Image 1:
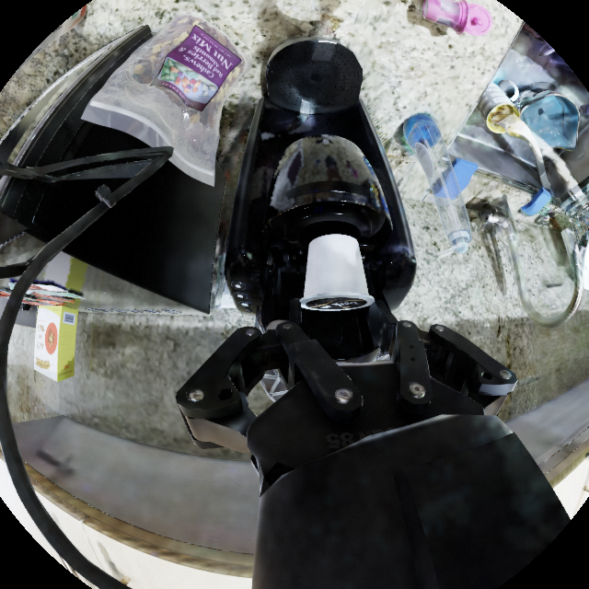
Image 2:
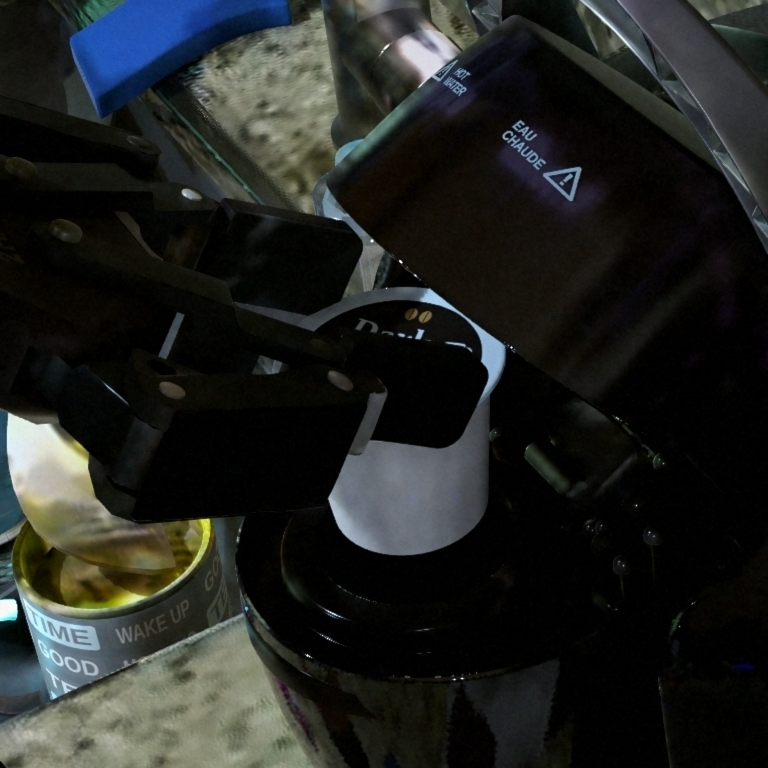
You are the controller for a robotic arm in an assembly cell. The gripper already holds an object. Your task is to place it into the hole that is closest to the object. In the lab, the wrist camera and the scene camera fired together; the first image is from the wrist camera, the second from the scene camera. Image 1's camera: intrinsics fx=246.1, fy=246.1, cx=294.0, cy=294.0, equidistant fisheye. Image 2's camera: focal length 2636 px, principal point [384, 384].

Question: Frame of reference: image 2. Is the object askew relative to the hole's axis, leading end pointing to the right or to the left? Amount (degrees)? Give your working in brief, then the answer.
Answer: Leading end at [411, 501]
10 mm back along its center line: [405, 469]
If it were straight, that would be at [406, 469]
The difference has a component of 0.2 px to the left
At about 4.37 px/mm, that's 0.2 / 4.37 = 0.0 mm
Its rear end leans asin(0.0 / 10) = 0° that way
=> 0°
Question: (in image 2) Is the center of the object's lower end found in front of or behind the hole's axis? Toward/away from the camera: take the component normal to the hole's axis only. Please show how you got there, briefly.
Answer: Image 2: leading end at [411, 501], hole at [416, 533]
Image 1: leading end at [333, 245], hole at [328, 236]
Let g be the gap along the axis, d the offset away from image 2's camera, and s the offset to the right in image 2
s ≈ -0.1 mm
In image 2 it looks 7.5 mm out along the axis: 0.74 g + 0.67 d = 7.5
In image 1 it looks 3.4 mm across the axis (right is positive): 0.85 d - 0.52 s = 3.4
Solving: g = 6.6 mm, d = 3.9 mm
=> behind
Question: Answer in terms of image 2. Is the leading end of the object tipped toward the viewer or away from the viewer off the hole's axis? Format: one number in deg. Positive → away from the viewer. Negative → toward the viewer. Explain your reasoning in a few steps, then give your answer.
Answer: If it were straight, the object would be seen about 48° from end-on
It's seen about 48° from end-on
Its rear end leans 48 - 48 = 0°
=> 0
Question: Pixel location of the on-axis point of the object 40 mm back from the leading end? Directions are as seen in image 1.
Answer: [336, 299]
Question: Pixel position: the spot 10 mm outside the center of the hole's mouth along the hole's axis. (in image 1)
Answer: [329, 249]
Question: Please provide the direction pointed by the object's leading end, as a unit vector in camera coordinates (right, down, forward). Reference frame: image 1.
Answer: [0.00, -0.97, 0.23]
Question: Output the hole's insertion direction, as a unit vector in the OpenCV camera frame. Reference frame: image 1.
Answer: [-0.01, -0.97, 0.22]
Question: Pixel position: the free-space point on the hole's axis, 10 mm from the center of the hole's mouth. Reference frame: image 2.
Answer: [411, 501]
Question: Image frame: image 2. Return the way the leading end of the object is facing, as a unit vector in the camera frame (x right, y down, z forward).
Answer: [0.12, 0.76, 0.64]
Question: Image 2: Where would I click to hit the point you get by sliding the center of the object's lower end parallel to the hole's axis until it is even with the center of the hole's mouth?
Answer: [414, 522]
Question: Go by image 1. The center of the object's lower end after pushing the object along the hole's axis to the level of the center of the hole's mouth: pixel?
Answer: [333, 237]
